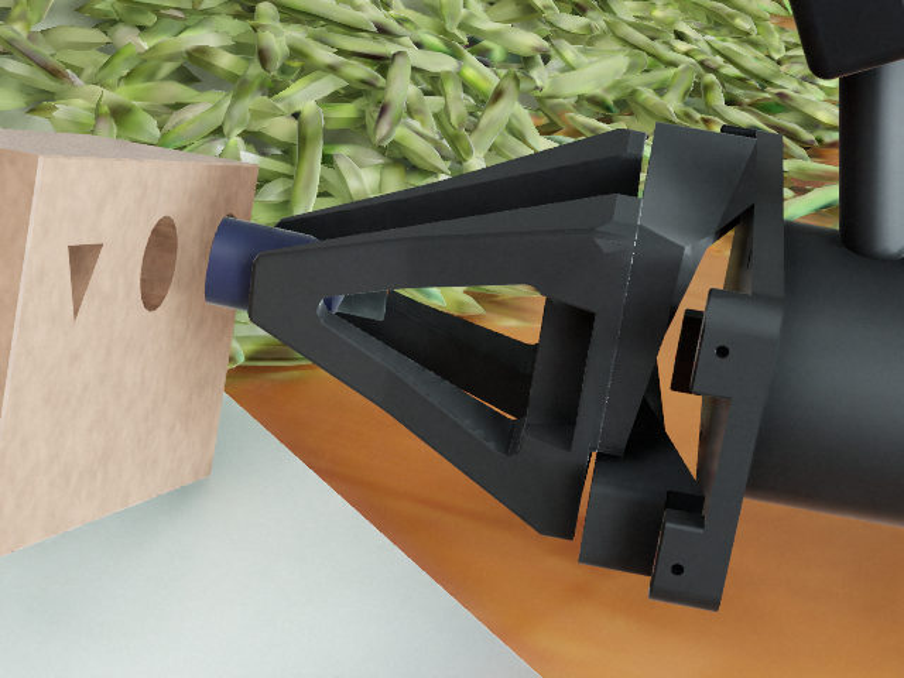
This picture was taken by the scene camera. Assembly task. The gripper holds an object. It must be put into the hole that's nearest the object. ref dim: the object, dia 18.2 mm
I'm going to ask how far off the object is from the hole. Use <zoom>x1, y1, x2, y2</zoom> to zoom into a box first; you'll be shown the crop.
<zoom>110, 50, 510, 450</zoom>
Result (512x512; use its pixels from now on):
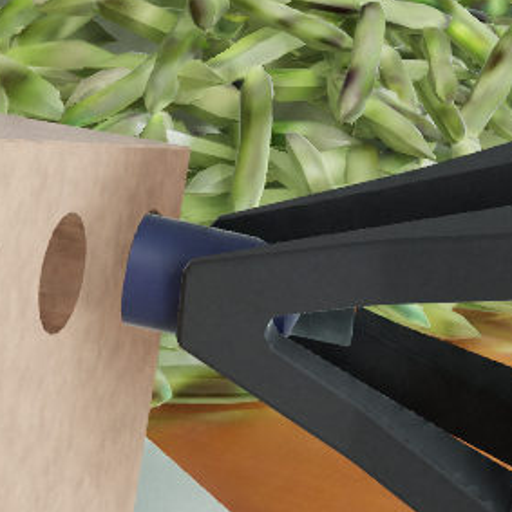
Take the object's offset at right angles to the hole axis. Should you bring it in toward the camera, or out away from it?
In toward the camera
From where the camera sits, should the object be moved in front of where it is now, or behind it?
in front
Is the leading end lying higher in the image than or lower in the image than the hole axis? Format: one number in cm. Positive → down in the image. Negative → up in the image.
-0.3
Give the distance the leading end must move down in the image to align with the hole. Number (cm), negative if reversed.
0.3
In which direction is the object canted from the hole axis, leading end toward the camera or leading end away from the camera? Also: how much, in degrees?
Toward, 8°
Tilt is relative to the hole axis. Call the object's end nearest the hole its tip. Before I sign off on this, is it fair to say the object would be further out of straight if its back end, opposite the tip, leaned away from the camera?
Yes
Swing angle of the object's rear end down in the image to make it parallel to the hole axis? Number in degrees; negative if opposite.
-1
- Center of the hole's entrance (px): (62, 273)
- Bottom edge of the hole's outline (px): (51, 335)
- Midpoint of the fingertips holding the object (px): (192, 279)
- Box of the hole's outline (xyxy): [38, 212, 86, 334]
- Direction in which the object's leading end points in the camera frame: [-0.98, -0.21, 0.06]
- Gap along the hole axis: 1.2 cm
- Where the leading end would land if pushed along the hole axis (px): (69, 256)
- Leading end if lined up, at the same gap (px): (130, 286)
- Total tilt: 8°
